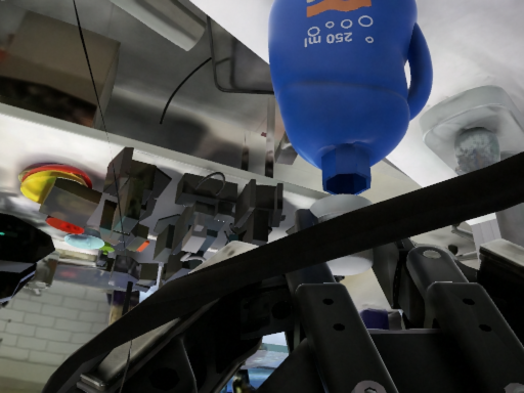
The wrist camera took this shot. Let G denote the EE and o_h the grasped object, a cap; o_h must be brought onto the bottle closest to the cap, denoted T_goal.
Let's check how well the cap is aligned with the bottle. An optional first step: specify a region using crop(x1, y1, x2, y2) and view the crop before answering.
crop(260, 140, 410, 290)
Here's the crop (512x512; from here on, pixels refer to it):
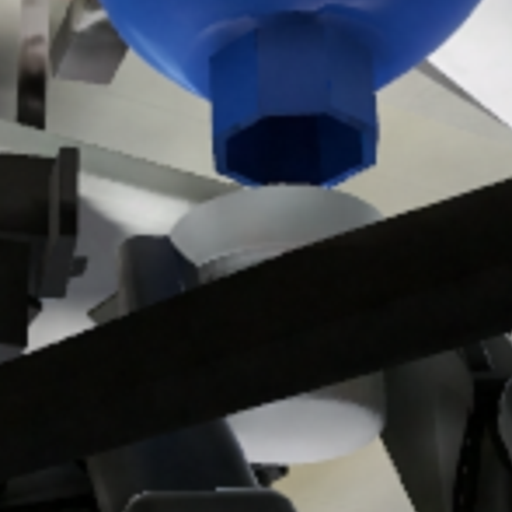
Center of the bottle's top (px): (294, 151)
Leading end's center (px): (277, 238)
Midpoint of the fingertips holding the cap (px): (271, 304)
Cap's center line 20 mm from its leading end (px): (293, 403)
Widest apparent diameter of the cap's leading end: 223 px
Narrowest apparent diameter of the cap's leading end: 107 px
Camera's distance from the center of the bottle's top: 17.3 cm
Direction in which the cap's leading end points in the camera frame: [0.01, -0.86, 0.51]
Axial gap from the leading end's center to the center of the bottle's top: 10.1 mm
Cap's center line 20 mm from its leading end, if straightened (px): (286, 405)

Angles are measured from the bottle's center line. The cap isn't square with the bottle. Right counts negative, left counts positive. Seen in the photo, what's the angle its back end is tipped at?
-2°

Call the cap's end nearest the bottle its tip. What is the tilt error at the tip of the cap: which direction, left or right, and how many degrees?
Left, 2°
